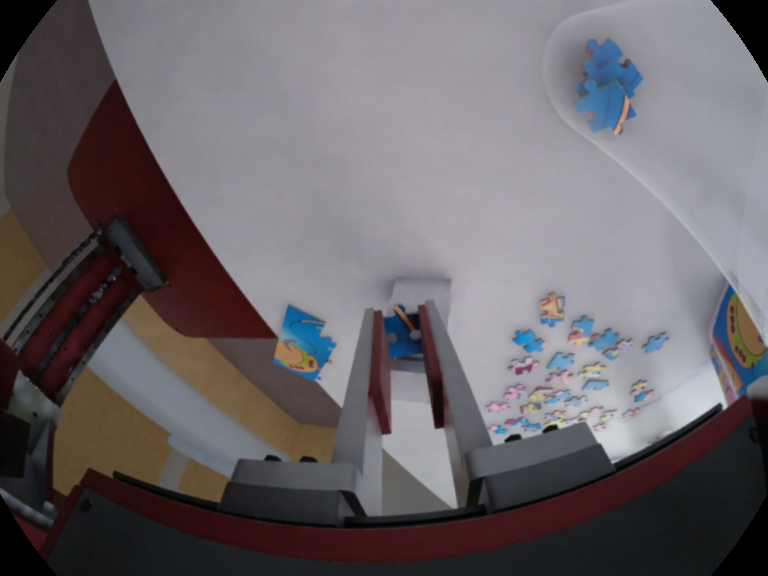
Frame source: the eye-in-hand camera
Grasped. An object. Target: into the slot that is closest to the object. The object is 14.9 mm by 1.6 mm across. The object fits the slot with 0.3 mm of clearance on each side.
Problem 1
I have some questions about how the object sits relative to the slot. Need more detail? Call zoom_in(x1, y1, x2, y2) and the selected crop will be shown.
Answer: zoom_in(350, 310, 450, 410)
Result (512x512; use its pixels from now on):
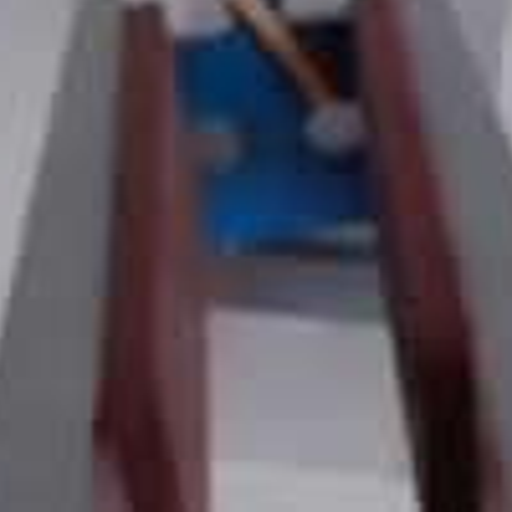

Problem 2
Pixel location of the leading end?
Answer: (288, 228)

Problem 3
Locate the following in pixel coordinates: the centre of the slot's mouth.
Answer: (318, 249)

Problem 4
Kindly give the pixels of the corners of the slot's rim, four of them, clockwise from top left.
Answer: (229, 230), (413, 246), (410, 268), (224, 252)

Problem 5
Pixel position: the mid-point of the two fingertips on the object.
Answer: (272, 112)

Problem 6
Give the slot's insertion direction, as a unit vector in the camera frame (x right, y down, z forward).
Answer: [0.14, 0.74, 0.66]

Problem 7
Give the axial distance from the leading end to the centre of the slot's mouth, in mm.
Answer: 4 mm

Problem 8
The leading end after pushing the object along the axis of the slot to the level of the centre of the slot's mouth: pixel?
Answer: (291, 254)

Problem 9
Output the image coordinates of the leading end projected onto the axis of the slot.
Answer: (316, 224)

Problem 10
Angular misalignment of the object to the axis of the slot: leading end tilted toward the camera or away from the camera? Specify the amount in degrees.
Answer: Toward, 14 degrees

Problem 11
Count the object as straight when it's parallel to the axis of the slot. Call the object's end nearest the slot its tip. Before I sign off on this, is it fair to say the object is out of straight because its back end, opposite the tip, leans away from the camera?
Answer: Yes

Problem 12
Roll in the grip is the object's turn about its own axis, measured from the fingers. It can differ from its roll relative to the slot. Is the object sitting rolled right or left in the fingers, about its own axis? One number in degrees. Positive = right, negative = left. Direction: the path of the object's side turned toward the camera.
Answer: 0

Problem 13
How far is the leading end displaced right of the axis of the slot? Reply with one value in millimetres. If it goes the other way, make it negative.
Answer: -2

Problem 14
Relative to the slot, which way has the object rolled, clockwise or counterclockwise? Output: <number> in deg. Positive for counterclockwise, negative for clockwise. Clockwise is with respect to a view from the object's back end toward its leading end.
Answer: +15

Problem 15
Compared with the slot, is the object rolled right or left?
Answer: Right
